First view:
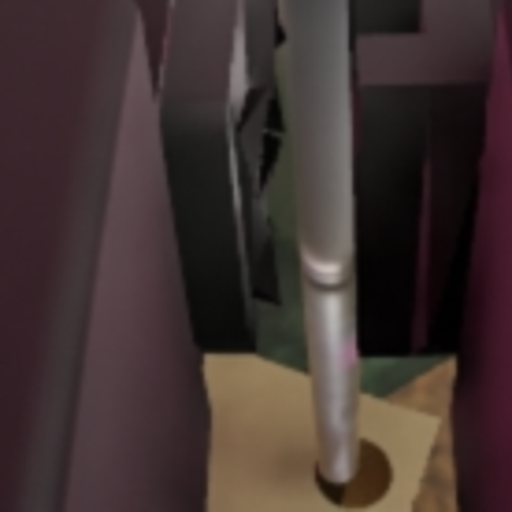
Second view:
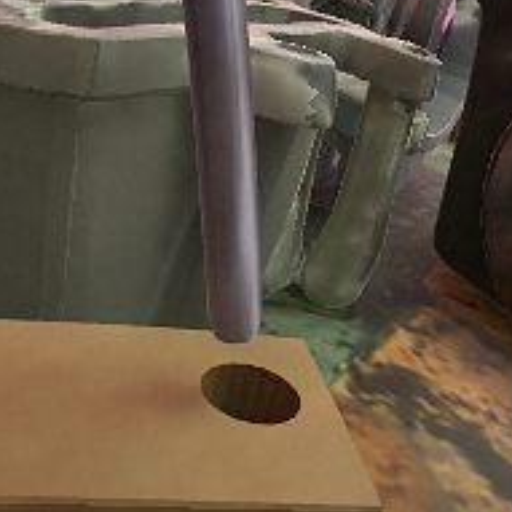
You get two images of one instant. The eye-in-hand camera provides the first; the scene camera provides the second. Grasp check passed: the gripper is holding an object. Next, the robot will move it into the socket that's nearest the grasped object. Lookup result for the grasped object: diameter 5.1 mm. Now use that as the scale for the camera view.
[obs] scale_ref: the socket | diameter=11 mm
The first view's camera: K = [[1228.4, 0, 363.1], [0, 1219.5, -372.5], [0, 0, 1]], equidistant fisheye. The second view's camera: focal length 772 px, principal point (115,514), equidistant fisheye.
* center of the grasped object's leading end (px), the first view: (338,468)
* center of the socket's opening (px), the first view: (353,473)
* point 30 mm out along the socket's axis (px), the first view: (406,452)
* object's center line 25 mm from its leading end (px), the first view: (336,425)
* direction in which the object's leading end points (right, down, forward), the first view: [-0.01, 0.79, 0.62]
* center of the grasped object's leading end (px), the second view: (235,332)
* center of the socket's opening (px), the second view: (251,392)
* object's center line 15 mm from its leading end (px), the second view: (228,188)
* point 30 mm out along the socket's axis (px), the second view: (320,120)
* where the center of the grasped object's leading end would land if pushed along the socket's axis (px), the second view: (220,397)
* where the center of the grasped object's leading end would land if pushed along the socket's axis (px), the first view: (326,472)

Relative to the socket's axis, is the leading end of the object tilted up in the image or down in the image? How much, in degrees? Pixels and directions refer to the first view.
7° down

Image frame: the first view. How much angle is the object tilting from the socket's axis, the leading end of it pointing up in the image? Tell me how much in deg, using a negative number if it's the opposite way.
-7

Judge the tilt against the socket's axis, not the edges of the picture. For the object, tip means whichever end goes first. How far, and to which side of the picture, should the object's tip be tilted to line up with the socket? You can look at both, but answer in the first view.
12° to the left

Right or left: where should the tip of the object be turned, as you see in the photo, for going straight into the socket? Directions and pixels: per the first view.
left
